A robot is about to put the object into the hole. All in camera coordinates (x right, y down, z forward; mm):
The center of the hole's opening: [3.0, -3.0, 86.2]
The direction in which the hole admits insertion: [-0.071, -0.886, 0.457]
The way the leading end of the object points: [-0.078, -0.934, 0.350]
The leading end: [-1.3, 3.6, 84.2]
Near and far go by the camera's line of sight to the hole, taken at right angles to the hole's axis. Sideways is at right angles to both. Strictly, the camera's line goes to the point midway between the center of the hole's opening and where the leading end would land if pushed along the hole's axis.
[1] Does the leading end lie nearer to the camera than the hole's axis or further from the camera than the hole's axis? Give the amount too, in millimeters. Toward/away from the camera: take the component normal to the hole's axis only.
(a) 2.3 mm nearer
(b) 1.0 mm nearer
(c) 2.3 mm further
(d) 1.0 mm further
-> d

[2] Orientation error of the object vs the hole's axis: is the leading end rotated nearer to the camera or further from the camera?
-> nearer

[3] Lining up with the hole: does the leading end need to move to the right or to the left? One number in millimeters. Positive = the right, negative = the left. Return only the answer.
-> +4.8

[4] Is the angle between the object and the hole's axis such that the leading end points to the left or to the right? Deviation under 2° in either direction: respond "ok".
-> ok
